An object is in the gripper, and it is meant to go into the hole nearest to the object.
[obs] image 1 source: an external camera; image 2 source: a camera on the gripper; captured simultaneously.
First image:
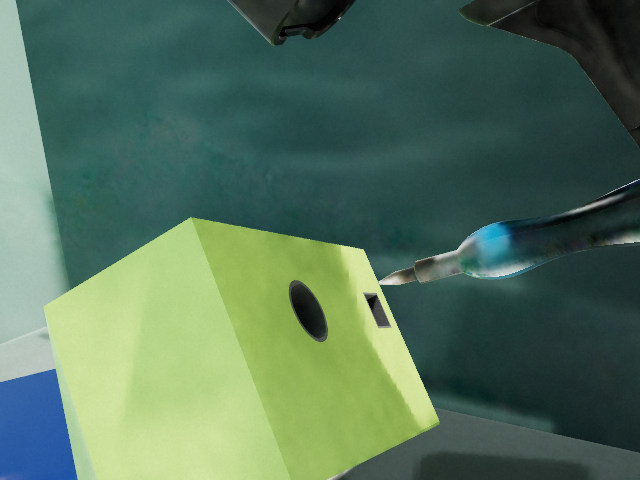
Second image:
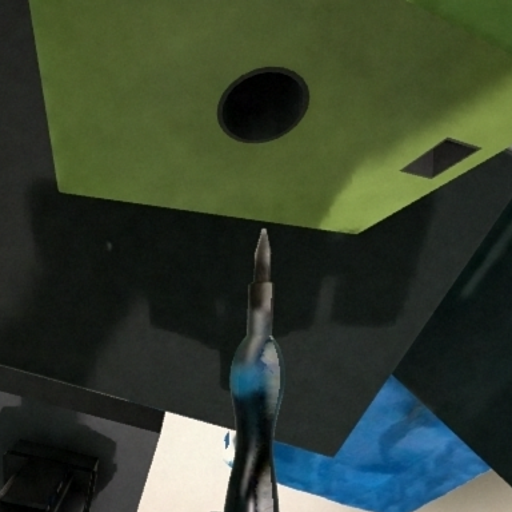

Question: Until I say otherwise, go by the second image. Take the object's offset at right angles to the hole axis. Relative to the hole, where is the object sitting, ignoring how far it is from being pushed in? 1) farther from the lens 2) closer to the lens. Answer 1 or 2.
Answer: 1
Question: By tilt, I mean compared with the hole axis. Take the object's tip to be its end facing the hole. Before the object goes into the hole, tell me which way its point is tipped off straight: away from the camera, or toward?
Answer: Toward
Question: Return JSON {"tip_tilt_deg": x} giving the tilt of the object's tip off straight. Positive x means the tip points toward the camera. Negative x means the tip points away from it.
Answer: {"tip_tilt_deg": 10}
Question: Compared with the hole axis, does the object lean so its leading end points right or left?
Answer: Right
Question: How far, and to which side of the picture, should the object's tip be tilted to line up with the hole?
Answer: 5° to the left
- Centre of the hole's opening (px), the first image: (308, 310)
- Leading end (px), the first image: (379, 282)
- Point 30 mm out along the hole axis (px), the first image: (399, 263)
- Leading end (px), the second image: (264, 229)
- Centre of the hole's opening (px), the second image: (262, 110)
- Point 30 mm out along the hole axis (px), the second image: (267, 262)
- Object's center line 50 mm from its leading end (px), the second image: (253, 435)
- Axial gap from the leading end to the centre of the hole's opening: 22.3 mm
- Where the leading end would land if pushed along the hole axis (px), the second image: (260, 118)
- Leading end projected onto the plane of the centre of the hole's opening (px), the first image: (312, 317)
